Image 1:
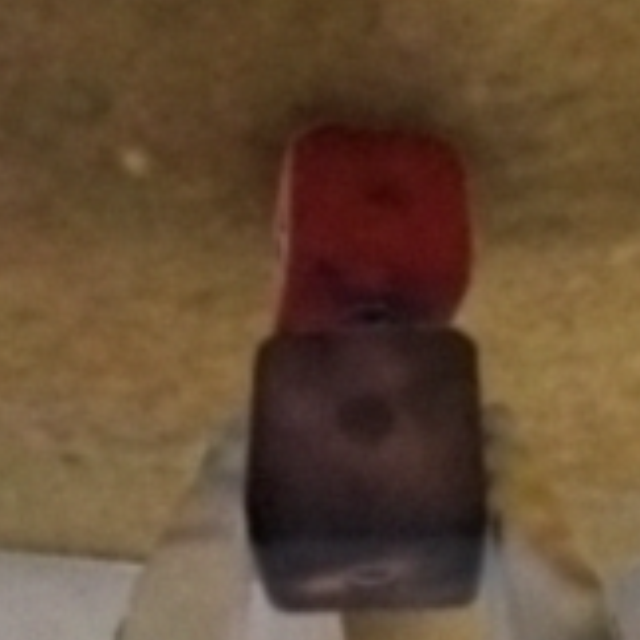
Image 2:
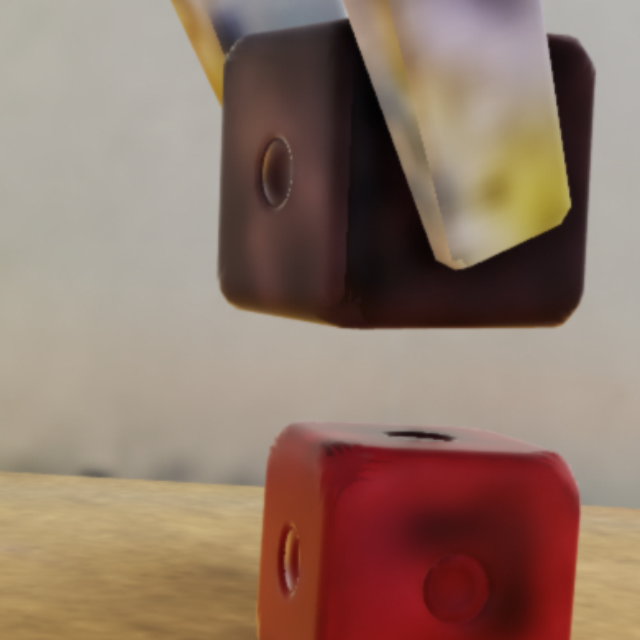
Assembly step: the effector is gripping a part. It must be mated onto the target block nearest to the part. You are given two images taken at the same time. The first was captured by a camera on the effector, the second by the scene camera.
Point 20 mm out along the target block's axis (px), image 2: (431,281)
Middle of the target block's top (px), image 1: (369,318)
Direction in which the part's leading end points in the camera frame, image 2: [-0.03, 1.00, 0.09]
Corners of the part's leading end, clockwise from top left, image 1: (256,324), (474,318), (467,424), (279,428)
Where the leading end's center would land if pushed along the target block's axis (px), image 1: (368,303)
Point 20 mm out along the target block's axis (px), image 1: (371,417)

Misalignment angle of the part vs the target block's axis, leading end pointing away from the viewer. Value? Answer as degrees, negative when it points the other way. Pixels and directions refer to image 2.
+2

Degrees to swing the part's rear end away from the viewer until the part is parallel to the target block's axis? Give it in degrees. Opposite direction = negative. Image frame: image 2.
+2
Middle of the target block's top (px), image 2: (420,436)

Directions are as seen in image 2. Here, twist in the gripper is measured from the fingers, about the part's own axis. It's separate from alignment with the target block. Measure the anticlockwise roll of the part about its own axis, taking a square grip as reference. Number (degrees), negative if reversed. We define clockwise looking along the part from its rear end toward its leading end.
+3

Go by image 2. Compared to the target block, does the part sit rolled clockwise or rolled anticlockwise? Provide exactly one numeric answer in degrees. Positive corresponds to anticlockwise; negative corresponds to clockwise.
+12
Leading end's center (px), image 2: (393,318)

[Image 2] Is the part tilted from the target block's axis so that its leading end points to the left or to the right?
Right

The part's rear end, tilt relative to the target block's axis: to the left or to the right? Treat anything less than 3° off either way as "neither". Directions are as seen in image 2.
neither
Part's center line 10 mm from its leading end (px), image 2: (396,240)

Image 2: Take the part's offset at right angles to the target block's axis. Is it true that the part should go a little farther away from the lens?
Yes

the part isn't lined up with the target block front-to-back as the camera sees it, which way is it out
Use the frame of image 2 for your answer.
forward, toward the camera
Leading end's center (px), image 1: (369,377)
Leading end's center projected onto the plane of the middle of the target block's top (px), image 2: (384,435)
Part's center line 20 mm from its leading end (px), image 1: (369,484)
